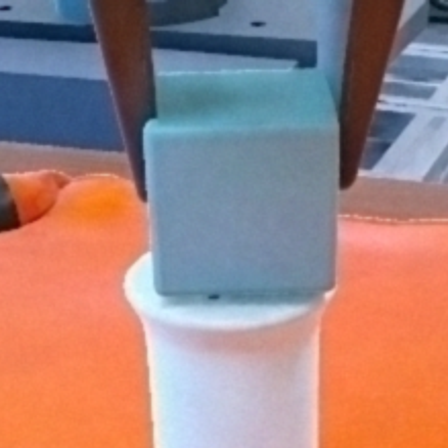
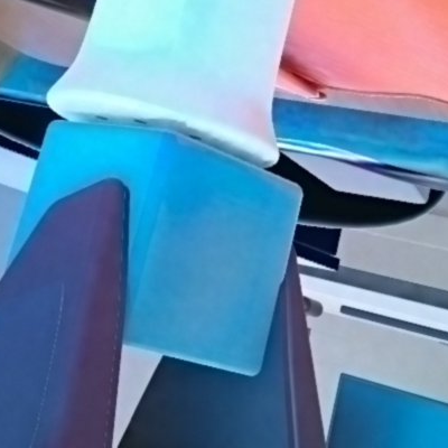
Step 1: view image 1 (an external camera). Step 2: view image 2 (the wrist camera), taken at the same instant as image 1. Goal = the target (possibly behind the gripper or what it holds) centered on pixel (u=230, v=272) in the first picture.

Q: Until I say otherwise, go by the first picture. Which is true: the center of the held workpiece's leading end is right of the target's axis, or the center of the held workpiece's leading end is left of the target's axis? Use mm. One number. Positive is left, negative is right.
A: -2.0
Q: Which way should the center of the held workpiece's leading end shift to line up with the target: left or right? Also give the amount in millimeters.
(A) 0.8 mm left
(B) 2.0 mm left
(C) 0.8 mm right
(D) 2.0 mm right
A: B
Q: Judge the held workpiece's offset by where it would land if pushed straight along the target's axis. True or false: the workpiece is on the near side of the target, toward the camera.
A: False
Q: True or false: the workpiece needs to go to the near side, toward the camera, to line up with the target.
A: True
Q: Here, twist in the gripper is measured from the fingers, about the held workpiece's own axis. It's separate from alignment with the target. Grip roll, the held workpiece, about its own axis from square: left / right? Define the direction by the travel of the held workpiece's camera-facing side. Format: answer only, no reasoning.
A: left
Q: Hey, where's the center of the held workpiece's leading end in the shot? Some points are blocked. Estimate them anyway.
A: (245, 260)
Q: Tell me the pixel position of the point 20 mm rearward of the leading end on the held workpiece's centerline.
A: (241, 117)
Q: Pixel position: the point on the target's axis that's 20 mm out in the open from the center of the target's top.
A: (225, 129)
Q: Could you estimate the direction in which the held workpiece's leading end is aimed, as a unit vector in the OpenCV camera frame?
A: [0.03, 0.82, 0.56]
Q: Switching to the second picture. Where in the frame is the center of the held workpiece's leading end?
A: (176, 151)
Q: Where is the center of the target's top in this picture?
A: (159, 137)
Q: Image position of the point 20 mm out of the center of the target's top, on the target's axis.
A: (114, 300)
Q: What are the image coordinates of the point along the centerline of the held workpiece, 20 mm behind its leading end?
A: (132, 315)
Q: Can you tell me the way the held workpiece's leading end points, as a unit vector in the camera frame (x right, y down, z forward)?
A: [0.26, -0.93, 0.26]
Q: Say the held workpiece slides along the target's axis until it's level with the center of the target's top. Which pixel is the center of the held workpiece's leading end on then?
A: (178, 142)
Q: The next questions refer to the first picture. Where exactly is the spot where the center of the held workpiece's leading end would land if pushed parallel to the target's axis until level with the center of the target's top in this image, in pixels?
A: (245, 267)
